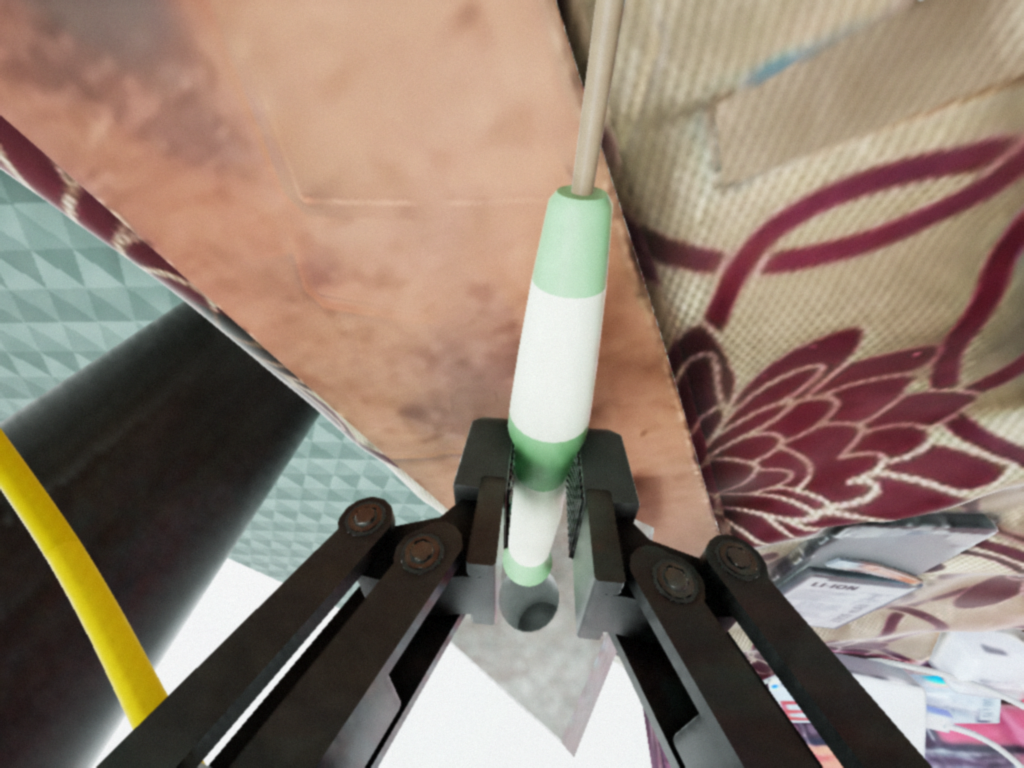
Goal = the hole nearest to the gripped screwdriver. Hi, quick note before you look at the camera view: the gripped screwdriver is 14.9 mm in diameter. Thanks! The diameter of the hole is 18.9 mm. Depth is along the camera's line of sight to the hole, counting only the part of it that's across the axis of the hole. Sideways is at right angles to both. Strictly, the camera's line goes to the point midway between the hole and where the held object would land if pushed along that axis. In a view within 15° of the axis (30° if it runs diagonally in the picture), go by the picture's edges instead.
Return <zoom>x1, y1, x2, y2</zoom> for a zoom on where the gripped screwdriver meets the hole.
<zoom>460, 470, 670, 680</zoom>
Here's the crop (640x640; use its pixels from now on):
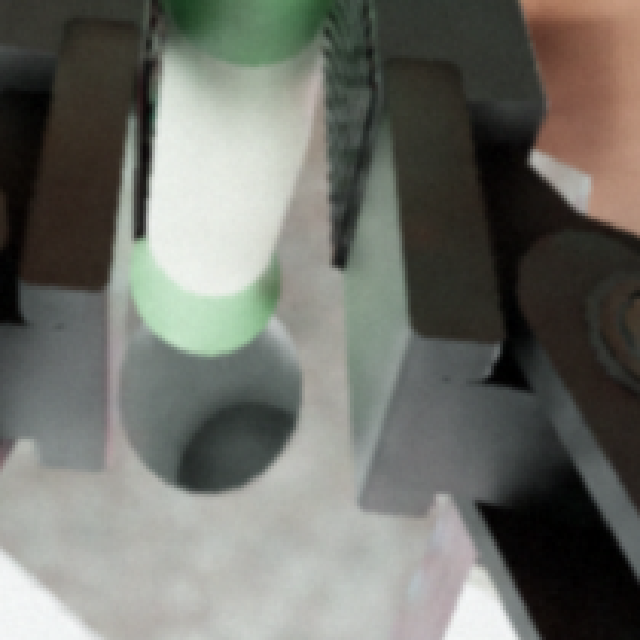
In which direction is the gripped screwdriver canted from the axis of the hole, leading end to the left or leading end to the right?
Left
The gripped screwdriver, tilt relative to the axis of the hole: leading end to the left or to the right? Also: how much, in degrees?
Left, 11°
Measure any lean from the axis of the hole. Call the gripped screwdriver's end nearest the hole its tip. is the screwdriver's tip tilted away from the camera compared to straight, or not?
yes
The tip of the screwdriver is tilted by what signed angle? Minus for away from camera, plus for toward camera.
-7°
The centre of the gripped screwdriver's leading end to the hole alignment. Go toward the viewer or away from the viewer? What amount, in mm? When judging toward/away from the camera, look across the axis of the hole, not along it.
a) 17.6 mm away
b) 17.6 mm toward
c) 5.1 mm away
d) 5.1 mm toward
d
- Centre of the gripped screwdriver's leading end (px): (204, 280)
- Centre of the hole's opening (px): (208, 384)
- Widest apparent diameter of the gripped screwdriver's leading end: 154 px
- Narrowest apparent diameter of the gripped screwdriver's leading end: 145 px
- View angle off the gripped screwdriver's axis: 21°
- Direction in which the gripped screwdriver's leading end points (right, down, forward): [-0.03, 0.73, 0.69]
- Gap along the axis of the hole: 10.2 mm
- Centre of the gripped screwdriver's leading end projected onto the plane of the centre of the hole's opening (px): (219, 321)
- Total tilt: 13°
